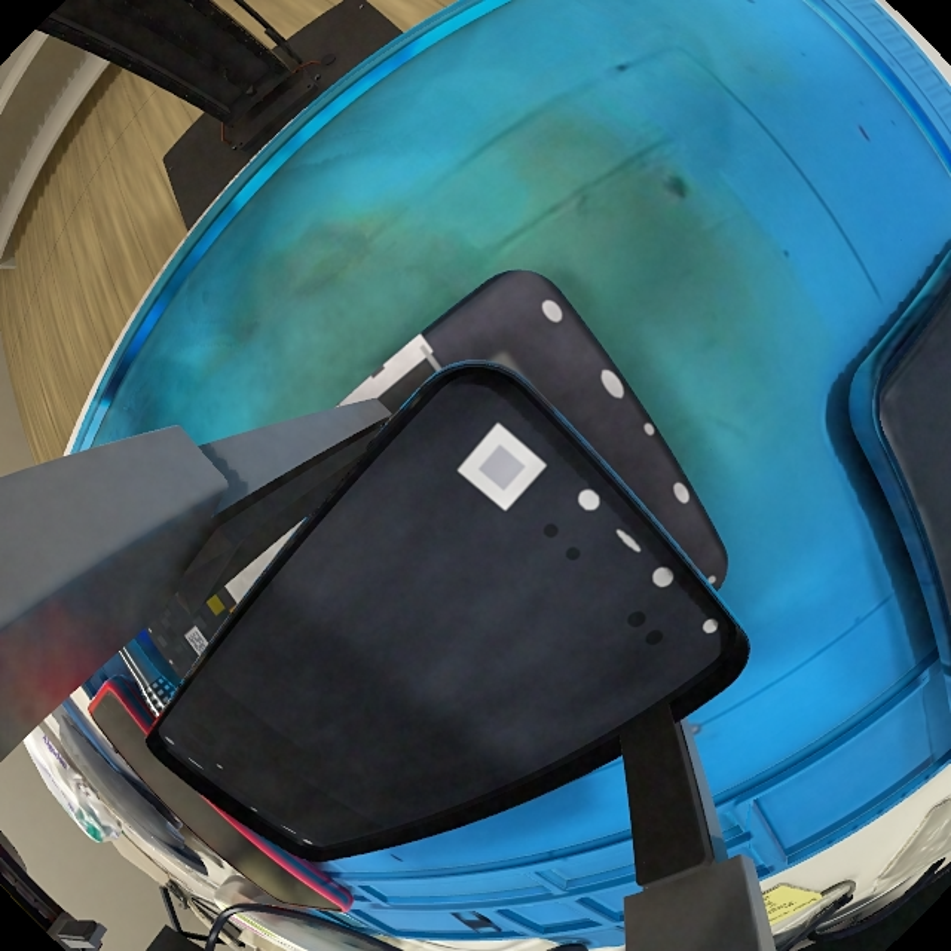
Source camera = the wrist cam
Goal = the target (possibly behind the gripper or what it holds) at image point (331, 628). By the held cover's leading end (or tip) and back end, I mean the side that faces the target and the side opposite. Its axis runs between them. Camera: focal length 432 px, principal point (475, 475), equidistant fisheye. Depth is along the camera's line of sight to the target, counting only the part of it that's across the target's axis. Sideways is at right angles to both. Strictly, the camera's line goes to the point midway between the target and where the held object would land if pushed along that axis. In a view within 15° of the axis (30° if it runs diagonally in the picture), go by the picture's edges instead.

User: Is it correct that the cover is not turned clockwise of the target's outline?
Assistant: Yes

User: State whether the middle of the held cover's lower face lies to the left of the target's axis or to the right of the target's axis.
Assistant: Right

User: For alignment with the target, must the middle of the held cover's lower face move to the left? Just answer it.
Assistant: Yes

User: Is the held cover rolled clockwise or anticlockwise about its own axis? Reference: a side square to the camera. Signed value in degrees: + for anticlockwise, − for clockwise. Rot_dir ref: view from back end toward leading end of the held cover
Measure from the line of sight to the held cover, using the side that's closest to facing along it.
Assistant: -21

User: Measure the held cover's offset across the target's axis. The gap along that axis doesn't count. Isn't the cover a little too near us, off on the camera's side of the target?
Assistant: No

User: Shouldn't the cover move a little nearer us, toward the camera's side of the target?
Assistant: Yes

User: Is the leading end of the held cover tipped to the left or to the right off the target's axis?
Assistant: Left

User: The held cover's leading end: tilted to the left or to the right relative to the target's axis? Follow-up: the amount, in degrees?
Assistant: 7 deg left

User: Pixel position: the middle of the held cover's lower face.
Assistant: (350, 729)

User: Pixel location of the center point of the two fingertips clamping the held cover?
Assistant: (525, 591)

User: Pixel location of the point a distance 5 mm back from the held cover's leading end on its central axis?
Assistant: (343, 744)

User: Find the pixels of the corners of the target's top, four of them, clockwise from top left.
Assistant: (135, 618), (527, 246), (744, 581), (268, 778)

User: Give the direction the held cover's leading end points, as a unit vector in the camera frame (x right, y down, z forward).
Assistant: [0.09, -0.28, 0.96]

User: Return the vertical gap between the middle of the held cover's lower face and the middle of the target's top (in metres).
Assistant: 0.0094

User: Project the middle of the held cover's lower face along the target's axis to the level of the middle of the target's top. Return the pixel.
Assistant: (365, 705)

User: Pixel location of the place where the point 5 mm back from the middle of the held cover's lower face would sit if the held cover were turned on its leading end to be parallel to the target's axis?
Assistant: (341, 742)

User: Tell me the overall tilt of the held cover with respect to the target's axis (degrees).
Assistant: 7
